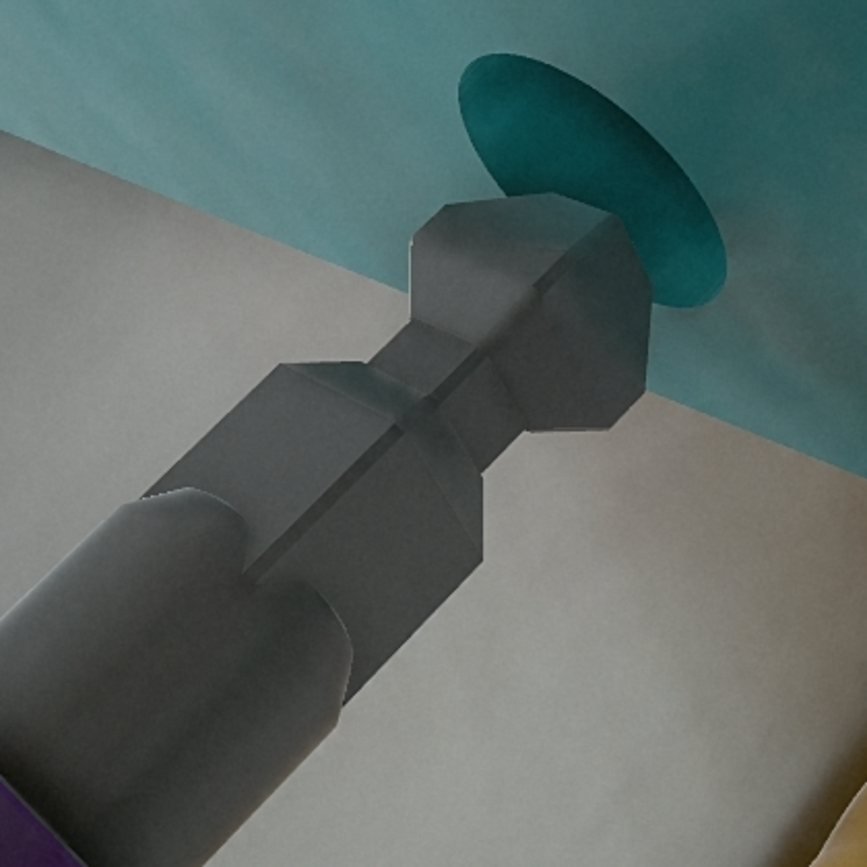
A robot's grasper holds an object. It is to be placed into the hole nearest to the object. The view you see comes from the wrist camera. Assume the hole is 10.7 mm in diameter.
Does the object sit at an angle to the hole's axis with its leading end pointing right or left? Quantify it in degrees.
Right, 2 degrees
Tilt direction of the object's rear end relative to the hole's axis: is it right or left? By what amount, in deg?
Left, 2 degrees
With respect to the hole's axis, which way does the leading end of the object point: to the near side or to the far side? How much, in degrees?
Near side, 1 degree
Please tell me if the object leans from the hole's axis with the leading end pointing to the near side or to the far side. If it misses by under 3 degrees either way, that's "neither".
neither
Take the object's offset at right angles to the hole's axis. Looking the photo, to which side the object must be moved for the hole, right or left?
Left
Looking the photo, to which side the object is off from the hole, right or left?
Right
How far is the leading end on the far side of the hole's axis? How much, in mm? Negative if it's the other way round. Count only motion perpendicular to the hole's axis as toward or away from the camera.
0.3
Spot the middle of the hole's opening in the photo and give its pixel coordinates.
(588, 184)
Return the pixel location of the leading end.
(606, 236)
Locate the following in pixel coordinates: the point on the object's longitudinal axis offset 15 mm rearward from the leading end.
(273, 569)
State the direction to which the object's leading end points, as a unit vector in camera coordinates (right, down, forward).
[0.69, -0.66, 0.31]
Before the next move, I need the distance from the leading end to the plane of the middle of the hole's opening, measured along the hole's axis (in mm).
0.8 mm
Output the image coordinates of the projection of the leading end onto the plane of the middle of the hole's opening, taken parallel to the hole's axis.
(622, 219)
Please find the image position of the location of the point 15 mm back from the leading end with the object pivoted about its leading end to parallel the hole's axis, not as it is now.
(288, 581)
